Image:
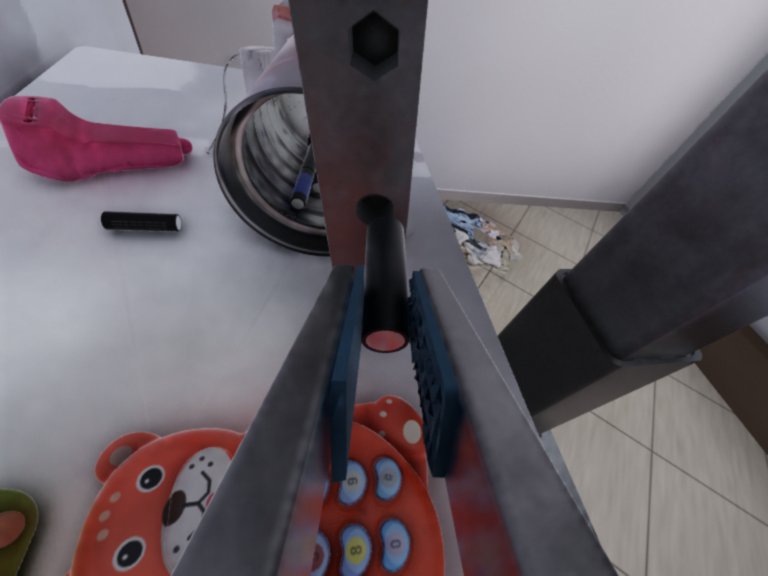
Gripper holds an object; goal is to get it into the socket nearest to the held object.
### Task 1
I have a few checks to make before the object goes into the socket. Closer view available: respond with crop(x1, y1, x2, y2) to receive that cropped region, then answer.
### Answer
crop(290, 170, 480, 360)
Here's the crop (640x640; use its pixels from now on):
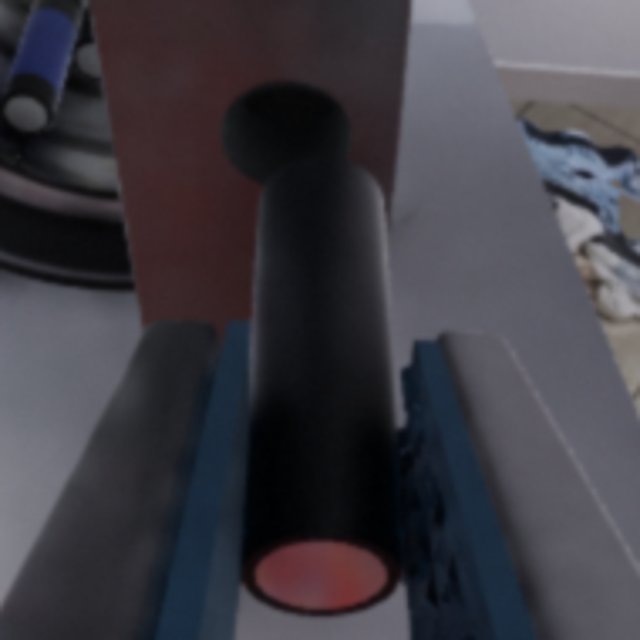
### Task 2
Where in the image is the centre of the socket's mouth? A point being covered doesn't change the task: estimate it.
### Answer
(286, 137)
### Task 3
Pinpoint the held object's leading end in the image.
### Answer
(321, 195)
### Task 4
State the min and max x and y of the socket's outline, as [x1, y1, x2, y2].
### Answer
[220, 81, 352, 189]
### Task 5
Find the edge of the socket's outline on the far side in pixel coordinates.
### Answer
(285, 189)
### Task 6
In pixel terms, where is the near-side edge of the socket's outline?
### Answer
(287, 81)
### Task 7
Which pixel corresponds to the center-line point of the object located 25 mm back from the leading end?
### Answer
(321, 355)
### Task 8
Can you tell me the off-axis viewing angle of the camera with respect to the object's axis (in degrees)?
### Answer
39
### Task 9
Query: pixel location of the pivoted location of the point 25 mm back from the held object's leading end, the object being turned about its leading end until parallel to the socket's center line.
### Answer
(317, 360)
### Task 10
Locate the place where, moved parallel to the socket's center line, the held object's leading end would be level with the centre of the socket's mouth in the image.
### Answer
(323, 121)
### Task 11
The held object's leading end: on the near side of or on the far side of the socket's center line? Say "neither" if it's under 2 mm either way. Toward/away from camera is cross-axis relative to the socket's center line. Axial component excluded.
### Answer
near side
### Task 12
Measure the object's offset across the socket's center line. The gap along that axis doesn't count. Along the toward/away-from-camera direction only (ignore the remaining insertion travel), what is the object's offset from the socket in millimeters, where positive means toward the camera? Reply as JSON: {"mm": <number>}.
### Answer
{"mm": 2.6}
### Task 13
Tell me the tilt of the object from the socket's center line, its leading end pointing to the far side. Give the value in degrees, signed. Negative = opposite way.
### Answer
2
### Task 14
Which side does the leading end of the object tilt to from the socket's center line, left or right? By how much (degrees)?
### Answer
1° left
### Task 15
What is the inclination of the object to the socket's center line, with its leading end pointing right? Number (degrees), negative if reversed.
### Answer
-1
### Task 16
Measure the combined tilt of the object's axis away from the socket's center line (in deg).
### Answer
2
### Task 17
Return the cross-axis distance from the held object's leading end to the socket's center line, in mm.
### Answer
5.2
